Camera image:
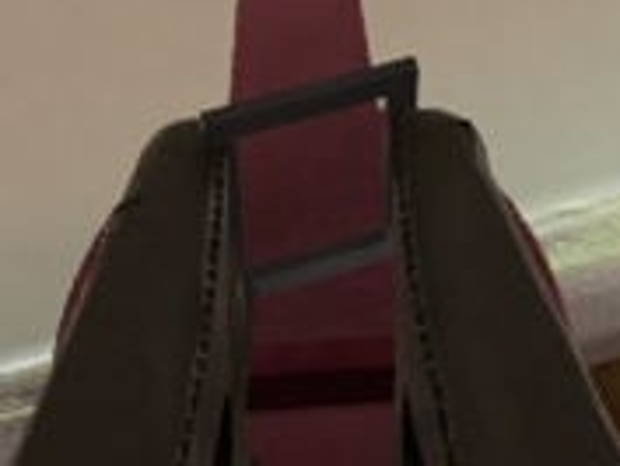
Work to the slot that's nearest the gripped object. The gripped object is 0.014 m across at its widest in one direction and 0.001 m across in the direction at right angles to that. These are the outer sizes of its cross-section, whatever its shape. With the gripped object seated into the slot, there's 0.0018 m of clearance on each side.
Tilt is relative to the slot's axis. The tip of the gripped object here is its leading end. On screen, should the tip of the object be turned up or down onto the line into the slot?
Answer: up

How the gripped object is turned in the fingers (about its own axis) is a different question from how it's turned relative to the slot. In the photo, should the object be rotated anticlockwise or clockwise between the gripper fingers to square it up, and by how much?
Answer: It should be rotated 15° clockwise between the fingers.

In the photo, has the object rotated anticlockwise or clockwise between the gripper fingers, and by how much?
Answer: It has rotated 15° anticlockwise between the fingers.

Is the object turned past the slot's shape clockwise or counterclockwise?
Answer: counterclockwise

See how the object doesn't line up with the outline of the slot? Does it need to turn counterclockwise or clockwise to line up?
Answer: clockwise

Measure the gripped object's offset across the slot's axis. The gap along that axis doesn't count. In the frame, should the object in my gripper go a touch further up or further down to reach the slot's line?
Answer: down

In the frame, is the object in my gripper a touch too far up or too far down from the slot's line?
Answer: up

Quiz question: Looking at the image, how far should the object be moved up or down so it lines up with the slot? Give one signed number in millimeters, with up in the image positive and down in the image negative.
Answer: -1.9 mm
